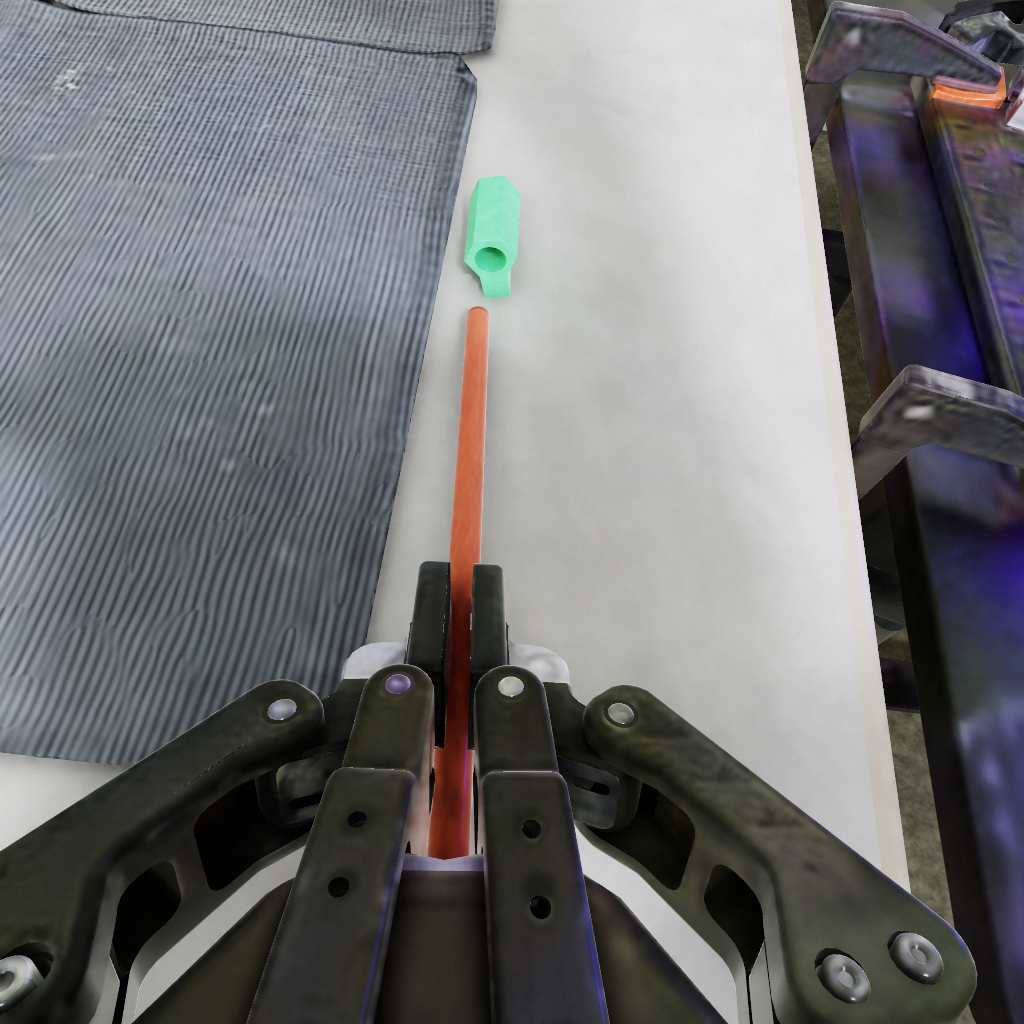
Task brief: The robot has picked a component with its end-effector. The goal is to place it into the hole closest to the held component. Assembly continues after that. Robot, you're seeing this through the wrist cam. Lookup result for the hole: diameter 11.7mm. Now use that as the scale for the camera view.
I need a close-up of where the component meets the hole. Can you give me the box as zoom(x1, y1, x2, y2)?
zoom(380, 220, 570, 410)
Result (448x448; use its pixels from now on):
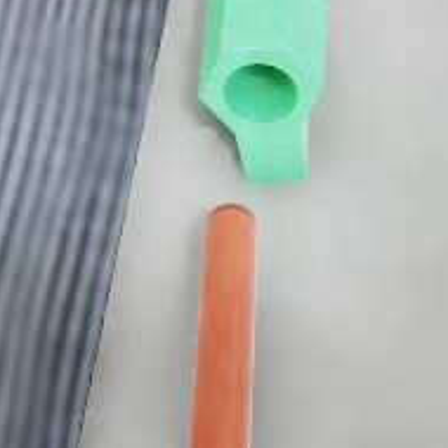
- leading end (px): [231, 225]
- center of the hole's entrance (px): [260, 93]
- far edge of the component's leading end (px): [230, 247]
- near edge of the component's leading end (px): [233, 201]
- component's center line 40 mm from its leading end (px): [222, 391]
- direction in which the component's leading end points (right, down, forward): [0.00, -0.76, 0.66]
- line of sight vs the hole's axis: 43 degrees
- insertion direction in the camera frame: [0.04, -0.89, 0.46]
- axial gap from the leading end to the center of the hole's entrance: 22 mm
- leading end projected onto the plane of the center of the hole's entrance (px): [240, 118]
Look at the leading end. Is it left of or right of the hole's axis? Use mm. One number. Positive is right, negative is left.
-3
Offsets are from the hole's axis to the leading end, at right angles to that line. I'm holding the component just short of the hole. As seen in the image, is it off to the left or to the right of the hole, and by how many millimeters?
To the left, 3 mm
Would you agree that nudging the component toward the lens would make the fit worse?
No
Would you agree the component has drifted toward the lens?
No
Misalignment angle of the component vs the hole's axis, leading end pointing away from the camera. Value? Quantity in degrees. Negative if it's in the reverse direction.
14
